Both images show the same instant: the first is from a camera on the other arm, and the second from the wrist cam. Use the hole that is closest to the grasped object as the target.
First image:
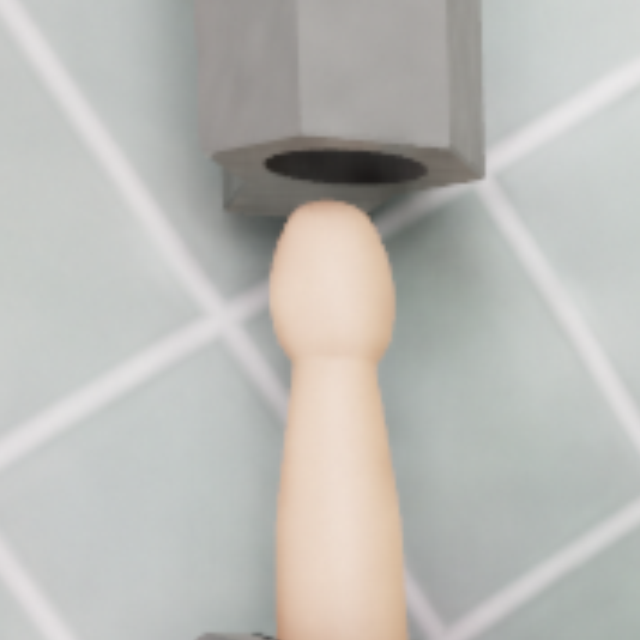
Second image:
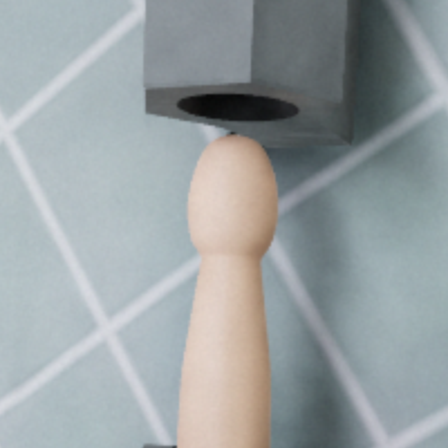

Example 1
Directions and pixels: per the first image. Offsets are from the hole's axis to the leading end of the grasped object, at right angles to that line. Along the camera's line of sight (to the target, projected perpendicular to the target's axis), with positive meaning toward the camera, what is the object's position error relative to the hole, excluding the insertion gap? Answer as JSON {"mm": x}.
{"mm": -2.3}

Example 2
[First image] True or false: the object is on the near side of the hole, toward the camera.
False

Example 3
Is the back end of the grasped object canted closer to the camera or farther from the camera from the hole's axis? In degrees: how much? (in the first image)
0°
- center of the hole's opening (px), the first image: [346, 167]
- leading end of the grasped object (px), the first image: [329, 202]
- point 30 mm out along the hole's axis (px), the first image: [355, 436]
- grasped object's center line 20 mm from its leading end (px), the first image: [334, 381]
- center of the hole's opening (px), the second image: [238, 108]
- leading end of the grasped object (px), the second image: [235, 136]
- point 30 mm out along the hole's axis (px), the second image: [229, 312]
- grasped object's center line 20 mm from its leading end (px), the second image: [230, 270]
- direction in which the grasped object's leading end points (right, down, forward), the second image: [0.04, -0.99, -0.14]
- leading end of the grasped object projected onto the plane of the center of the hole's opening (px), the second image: [236, 112]
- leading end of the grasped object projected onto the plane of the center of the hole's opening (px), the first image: [328, 171]

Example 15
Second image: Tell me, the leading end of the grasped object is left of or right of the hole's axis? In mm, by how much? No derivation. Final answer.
0.1 mm left

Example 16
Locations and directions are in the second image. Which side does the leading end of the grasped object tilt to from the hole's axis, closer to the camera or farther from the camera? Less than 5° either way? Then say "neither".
neither
